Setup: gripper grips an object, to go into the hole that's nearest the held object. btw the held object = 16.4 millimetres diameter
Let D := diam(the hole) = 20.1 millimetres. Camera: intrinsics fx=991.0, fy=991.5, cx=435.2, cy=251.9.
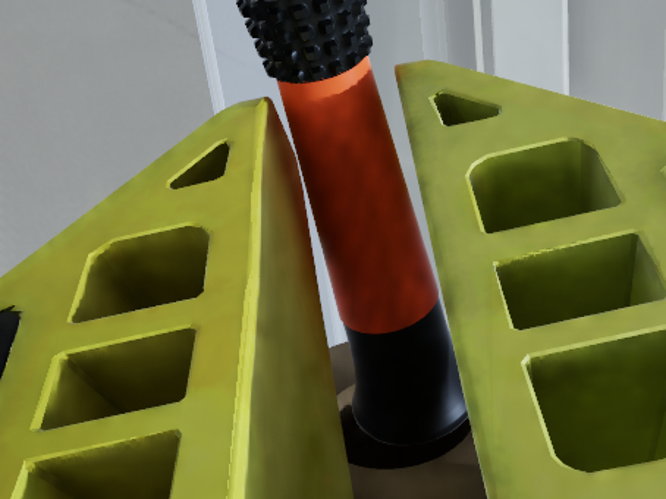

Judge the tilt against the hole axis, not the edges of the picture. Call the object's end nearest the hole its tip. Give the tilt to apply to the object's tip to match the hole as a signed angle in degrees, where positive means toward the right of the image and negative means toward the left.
-6°
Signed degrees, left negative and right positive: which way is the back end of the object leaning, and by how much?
-6°
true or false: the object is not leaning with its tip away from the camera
false
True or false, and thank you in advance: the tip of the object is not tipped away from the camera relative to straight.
False
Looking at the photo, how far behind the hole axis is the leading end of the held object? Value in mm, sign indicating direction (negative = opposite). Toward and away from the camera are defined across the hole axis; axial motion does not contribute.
+1
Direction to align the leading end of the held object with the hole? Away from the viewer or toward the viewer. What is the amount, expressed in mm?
Toward, 1 mm
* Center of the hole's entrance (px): [397, 416]
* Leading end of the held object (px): [417, 402]
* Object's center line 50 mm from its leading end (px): [315, 44]
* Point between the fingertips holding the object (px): [338, 102]
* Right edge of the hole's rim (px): [474, 405]
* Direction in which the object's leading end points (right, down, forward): [0.19, 0.80, 0.57]
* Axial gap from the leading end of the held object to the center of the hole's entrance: 1 mm
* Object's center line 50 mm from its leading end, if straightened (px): [366, 17]
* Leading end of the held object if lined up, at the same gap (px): [396, 408]
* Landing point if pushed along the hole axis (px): [418, 410]
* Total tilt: 9 degrees
